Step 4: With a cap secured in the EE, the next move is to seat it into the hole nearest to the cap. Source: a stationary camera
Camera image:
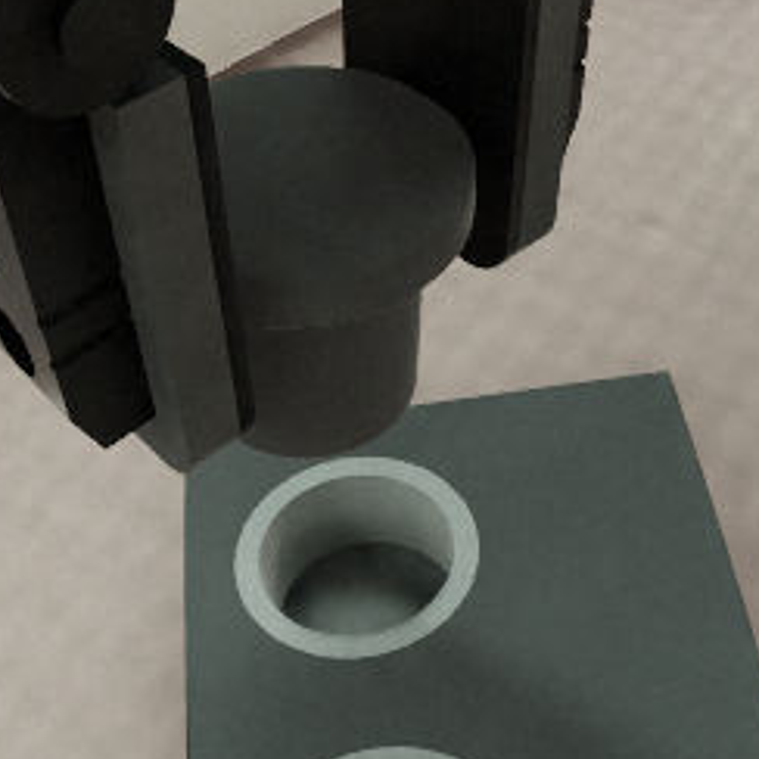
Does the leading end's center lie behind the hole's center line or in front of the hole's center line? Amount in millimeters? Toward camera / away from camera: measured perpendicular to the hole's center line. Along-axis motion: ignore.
In front, 1.7 mm
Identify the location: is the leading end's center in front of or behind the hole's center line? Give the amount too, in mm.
In front, 1.7 mm
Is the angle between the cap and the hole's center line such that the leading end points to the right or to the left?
Left
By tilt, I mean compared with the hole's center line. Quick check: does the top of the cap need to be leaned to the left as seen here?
Yes.
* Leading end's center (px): (309, 382)
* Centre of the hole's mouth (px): (355, 551)
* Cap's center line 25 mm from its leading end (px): (294, 181)
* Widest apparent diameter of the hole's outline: 197 px
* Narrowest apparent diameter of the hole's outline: 159 px
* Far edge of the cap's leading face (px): (294, 309)
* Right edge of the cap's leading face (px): (415, 366)
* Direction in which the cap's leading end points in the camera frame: [0.00, 0.61, 0.79]
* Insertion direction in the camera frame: [0.09, 0.61, 0.79]
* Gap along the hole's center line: 31.6 mm
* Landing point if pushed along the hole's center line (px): (350, 565)
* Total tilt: 6°
